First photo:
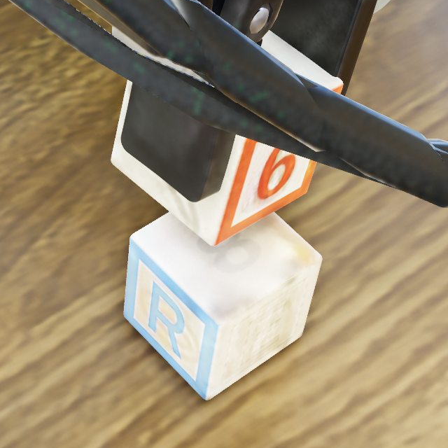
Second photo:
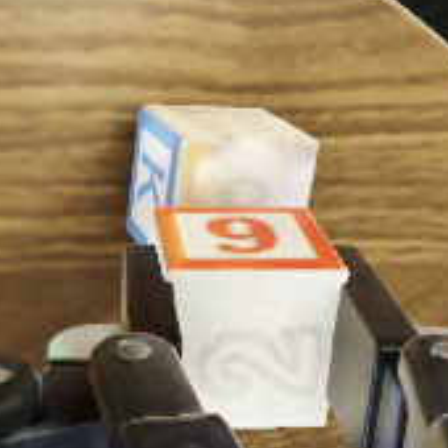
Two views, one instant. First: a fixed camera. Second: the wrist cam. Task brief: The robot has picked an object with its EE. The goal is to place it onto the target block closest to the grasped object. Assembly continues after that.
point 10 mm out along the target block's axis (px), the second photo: [260, 228]
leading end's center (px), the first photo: [209, 179]
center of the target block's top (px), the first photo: [226, 245]
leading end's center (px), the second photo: [222, 278]
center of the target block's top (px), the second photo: [241, 210]
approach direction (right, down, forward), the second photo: [-0.23, -0.41, 0.88]
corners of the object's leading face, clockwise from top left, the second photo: [149, 203], [307, 205], [289, 348], [142, 347]
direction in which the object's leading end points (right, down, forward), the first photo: [-0.21, 0.70, 0.69]
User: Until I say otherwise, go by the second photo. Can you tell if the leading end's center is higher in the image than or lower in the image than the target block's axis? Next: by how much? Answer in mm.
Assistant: lower, 11 mm
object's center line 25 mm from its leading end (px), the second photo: [243, 340]
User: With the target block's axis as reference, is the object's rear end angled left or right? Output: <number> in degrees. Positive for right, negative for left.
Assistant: -11
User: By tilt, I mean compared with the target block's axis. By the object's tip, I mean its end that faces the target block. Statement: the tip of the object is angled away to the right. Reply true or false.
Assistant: true
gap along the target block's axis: 6 mm
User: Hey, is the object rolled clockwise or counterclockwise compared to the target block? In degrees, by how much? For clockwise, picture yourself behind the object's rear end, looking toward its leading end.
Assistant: counterclockwise, 4°
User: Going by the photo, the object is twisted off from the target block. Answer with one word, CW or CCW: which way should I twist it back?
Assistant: CW
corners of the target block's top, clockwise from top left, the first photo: [126, 234], [232, 170], [326, 255], [220, 326]
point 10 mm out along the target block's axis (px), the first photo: [231, 213]
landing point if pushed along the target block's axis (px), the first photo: [206, 199]
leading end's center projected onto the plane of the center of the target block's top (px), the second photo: [211, 265]
